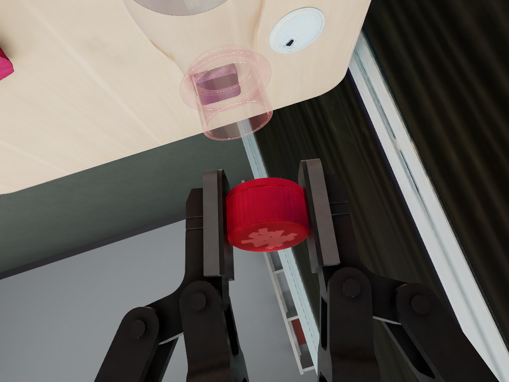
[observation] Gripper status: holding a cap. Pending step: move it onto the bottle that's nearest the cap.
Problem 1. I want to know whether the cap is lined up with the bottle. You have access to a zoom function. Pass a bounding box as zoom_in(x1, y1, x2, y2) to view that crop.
zoom_in(140, 50, 360, 270)
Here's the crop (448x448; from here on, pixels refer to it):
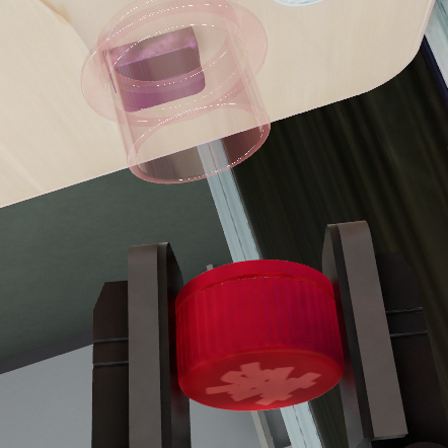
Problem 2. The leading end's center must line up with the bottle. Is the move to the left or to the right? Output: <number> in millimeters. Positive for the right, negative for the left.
-0.8
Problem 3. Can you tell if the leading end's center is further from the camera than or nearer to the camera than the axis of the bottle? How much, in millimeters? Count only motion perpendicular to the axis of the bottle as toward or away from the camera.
further, 17.7 mm
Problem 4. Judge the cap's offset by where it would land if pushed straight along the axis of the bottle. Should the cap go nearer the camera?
Yes
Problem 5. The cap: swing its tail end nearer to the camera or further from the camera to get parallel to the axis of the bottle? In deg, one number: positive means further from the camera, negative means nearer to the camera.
17
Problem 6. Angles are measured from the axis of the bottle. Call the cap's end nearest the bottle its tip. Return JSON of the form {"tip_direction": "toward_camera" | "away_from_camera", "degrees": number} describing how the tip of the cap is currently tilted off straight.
{"tip_direction": "away_from_camera", "degrees": 17}
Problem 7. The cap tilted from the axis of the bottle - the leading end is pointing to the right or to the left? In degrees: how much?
right, 11°
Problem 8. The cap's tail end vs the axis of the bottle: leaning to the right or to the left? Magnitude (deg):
left, 11°
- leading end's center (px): x=254, y=302
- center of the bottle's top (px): x=200, y=147
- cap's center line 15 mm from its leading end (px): x=261, y=377
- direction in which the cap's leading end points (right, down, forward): [-0.07, -0.86, 0.51]
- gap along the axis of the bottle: 24.0 mm
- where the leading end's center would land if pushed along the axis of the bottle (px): x=217, y=186
